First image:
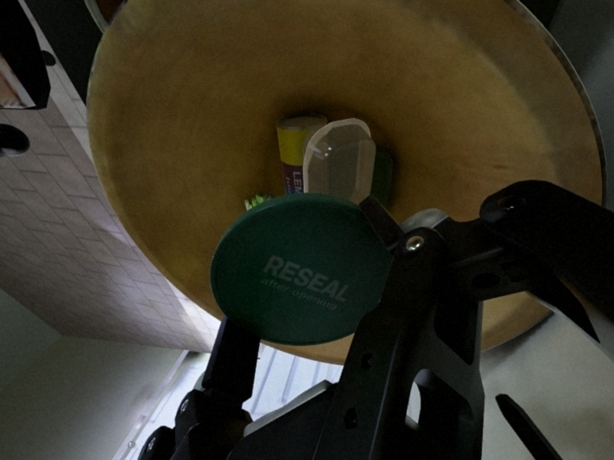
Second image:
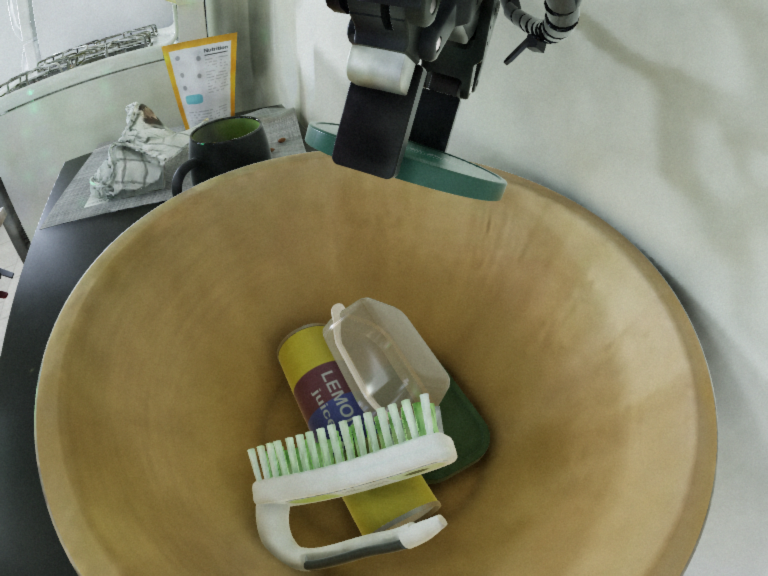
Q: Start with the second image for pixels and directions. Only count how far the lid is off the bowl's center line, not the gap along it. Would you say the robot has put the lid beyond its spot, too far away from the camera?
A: Yes

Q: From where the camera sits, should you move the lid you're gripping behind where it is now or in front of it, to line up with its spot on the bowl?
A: In front

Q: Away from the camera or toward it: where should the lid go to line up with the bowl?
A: Toward it

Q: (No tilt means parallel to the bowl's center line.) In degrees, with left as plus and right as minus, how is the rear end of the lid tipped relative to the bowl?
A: -11.3°

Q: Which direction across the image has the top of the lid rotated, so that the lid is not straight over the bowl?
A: Right

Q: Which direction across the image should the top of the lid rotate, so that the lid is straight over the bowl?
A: Left

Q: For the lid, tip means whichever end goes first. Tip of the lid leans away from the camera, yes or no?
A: No

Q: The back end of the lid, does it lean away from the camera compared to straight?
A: Yes

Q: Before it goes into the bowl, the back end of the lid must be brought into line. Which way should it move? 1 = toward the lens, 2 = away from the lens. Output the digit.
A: 1
